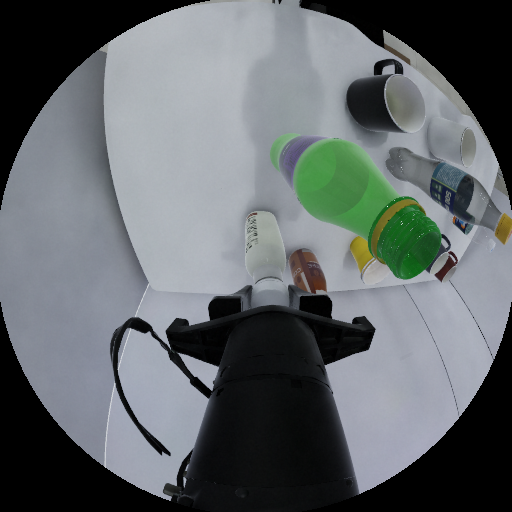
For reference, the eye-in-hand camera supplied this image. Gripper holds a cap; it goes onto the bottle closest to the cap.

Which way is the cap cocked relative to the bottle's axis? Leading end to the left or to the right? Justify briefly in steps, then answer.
Leading end at x=270, y=294
10 mm back along its center line: x=270, y=299
If it were straight, that would be at x=271, y=301
The difference has a component of 0.7 px to the left
At about 1.0 px/mm, that's 0.7 / 1.0 = 0.7 mm
Its tail end leans asin(0.7 / 10) = 4° that way, so its leading end points to the right
=> right
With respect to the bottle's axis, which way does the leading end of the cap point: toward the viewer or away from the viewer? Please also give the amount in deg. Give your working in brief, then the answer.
If it were straight, the cap would be seen about 52° from end-on
It's seen about 36° from end-on
Its tail end leans 52 - 36 = 16° toward the viewer, so its leading end points away from the viewer
=> 16 degrees away
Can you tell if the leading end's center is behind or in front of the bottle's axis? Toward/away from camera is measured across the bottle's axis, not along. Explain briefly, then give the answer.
Leading end at x=270, y=294, bottle at x=269, y=286
Gap along the axis ≈ 13.5 mm
Pushed straight on, it lands at x=268, y=284
Its miss has a component of 2.2 px toward the viewer
Scale that way ≈ 0.59 px/mm
Offset = 2.2 / 0.59 = 3.7 mm
=> in front
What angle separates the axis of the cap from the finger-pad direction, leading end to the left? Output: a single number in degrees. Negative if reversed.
0
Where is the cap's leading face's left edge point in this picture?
x=251, y=295
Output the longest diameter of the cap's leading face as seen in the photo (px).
37
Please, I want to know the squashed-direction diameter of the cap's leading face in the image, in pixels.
30
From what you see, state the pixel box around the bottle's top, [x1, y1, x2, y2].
[254, 276, 283, 295]
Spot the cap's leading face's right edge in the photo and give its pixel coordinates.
x=288, y=292
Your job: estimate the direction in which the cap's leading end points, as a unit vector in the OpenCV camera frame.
[0.06, -0.41, 0.91]
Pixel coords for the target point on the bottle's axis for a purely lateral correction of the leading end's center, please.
x=270, y=296
